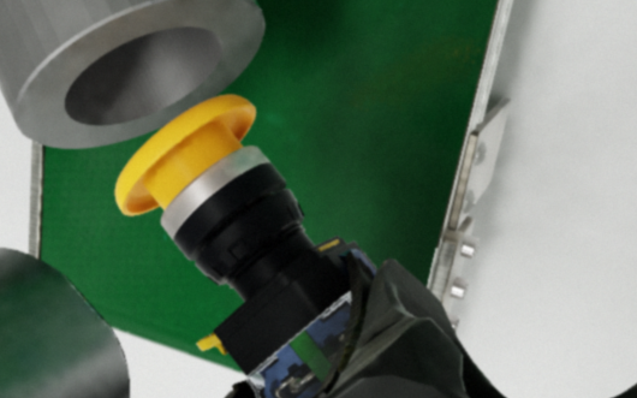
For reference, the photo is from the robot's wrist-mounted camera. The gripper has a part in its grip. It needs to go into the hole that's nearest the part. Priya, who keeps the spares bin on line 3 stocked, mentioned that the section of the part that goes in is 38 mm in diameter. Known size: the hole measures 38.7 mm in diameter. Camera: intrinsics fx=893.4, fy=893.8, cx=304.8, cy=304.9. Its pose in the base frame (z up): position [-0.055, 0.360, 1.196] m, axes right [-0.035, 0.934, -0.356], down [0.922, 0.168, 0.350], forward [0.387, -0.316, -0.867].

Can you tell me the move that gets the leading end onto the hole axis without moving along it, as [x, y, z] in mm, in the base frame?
[-0.1, 0.2, 0.0]
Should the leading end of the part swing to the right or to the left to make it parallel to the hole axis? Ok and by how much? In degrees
13 deg right
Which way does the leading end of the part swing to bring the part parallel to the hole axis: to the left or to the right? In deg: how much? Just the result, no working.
13 deg right
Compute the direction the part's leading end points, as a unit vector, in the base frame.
[-0.67, -0.73, -0.11]
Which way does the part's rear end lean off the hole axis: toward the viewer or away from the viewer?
Away
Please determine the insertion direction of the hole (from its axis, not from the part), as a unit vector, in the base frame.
[-0.75, -0.60, -0.28]
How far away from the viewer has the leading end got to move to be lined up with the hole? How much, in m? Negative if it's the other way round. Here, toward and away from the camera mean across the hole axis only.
0.000
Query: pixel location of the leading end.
(175, 142)
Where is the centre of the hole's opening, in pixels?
(145, 79)
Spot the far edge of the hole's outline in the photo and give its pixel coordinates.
(160, 110)
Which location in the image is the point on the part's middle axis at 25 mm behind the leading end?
(243, 228)
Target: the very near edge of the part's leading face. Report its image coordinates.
(164, 118)
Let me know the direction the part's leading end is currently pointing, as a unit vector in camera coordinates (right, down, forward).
[-0.62, -0.78, 0.07]
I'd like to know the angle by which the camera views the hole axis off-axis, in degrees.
65
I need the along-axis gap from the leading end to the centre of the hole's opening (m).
0.017
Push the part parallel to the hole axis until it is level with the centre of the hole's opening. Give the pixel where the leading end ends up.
(144, 79)
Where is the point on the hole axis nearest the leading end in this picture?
(175, 142)
